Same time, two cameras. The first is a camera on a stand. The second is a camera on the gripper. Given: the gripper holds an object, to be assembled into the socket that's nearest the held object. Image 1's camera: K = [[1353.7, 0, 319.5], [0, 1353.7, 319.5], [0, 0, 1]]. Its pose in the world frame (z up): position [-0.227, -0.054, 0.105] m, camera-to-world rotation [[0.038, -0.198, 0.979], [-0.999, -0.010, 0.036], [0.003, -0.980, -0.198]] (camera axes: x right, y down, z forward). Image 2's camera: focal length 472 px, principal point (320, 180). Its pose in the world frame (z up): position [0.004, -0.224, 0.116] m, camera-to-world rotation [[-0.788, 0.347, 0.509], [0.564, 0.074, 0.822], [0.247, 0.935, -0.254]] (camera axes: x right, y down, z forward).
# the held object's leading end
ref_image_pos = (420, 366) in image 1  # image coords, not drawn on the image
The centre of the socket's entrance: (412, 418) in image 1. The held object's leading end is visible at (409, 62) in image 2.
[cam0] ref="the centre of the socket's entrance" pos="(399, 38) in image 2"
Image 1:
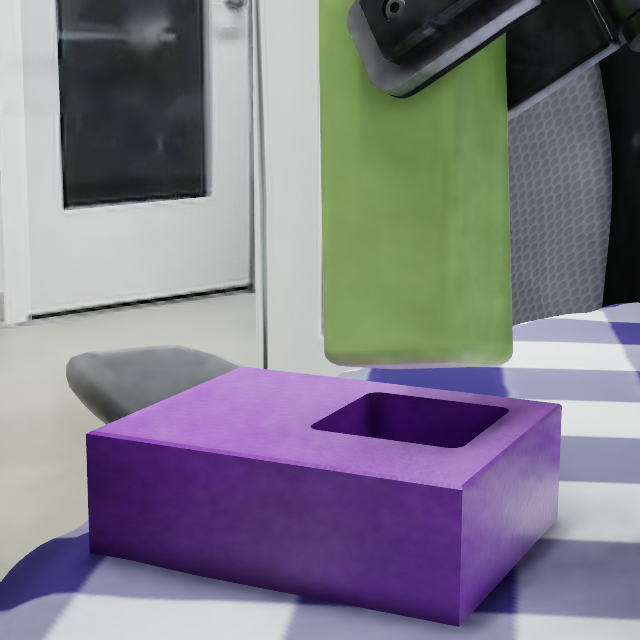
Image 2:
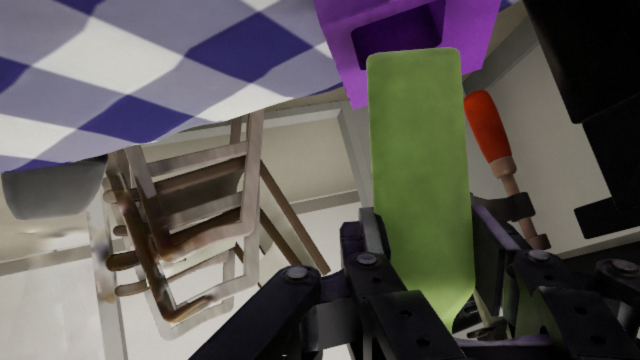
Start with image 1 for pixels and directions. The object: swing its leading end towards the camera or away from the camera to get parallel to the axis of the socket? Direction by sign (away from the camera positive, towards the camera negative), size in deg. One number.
15.5

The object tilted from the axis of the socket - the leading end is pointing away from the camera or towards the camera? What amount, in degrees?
15.5° towards

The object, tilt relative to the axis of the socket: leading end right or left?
Right

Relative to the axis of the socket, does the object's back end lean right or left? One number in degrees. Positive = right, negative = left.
-2.2

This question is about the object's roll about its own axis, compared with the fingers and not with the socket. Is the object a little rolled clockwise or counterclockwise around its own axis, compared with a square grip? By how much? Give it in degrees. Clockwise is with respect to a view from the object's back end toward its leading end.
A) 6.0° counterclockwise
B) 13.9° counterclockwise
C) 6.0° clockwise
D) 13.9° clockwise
A

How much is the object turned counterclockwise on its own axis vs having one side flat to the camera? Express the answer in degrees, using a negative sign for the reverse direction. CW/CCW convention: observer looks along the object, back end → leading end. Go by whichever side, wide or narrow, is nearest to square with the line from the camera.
-25.4

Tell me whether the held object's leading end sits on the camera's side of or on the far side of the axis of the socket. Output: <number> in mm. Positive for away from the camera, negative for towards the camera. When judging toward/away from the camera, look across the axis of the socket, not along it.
-1.1

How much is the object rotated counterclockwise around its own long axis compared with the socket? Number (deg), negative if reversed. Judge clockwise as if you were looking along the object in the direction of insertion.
-3.9
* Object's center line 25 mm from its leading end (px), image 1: (418, 248)
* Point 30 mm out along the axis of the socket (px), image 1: (414, 279)
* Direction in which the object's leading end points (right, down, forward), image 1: [0.01, 1.00, -0.07]
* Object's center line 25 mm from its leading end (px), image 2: (413, 128)
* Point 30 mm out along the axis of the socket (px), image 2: (422, 108)
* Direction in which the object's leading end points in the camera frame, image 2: [-0.04, -1.00, 0.09]
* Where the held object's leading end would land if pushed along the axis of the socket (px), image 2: (400, 35)
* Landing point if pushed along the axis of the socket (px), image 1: (419, 419)

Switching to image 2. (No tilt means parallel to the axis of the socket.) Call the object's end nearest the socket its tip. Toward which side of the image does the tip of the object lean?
Right

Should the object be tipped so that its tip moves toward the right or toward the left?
Its tip should move toward the left.
